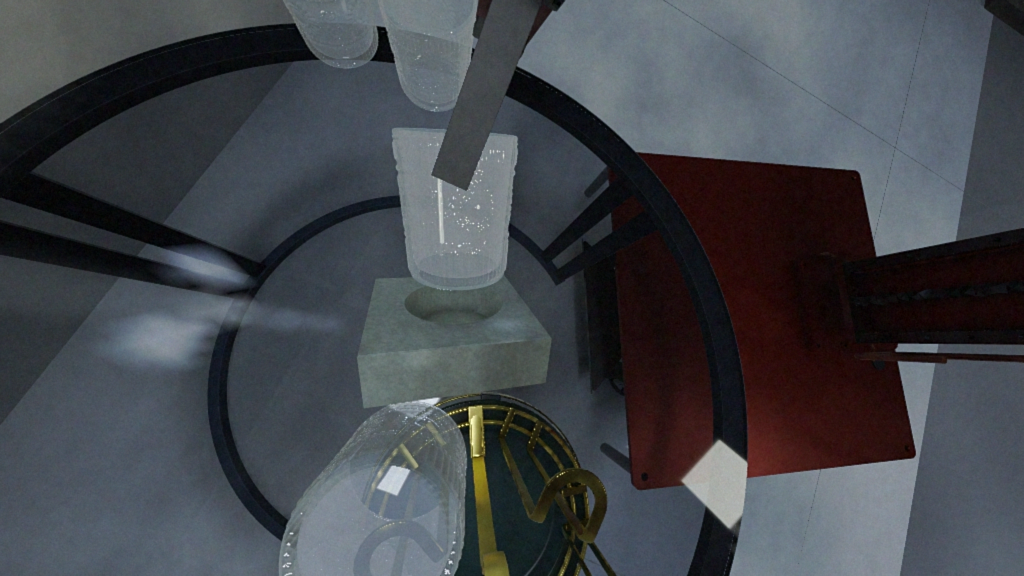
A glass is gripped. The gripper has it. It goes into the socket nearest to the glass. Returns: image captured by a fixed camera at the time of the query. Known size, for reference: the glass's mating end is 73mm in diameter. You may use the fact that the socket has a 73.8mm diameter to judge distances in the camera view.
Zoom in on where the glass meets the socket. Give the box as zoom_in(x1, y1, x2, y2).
zoom_in(360, 120, 580, 340)
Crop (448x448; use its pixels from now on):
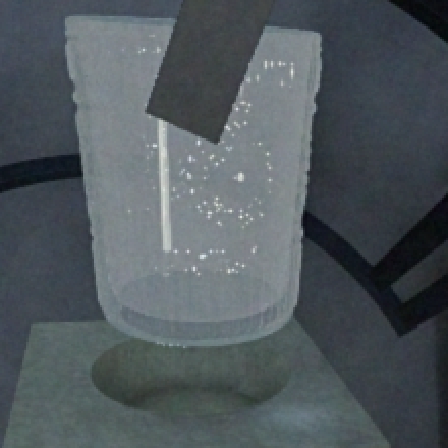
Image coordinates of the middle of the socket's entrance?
(193, 367)
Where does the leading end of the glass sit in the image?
(200, 311)
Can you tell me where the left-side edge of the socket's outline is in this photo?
(91, 367)
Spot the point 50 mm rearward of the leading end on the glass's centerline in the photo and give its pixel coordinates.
(199, 174)
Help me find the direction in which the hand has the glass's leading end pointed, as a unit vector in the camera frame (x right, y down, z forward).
[-0.06, 0.92, 0.39]
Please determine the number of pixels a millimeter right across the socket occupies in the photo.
2.7
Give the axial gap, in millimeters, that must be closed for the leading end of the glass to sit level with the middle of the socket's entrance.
20.9 mm
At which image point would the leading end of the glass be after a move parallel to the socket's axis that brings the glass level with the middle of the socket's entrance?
(199, 363)
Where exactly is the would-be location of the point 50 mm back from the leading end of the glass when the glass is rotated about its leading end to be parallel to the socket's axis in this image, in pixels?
(201, 174)
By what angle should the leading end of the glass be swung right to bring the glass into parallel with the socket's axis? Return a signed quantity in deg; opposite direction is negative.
-1.0
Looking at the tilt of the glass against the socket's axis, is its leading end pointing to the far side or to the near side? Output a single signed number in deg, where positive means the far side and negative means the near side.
0.7
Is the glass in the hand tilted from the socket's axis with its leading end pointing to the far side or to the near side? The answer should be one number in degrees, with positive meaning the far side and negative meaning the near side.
0.7
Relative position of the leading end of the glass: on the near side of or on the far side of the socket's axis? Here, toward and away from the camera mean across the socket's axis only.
far side
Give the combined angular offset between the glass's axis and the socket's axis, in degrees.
1.2°
